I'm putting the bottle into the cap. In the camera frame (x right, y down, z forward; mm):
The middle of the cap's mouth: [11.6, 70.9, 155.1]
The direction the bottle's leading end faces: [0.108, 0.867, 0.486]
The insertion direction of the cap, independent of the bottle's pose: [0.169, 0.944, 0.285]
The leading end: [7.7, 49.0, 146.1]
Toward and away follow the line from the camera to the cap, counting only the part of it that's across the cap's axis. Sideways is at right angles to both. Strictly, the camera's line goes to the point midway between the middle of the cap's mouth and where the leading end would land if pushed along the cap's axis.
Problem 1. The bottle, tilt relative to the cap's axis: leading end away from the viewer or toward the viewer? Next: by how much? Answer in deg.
Away, 12.6°
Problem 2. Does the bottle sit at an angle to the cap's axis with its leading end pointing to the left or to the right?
Left
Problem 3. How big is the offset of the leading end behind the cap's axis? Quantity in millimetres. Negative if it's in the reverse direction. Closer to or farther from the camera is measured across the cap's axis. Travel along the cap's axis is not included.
-2
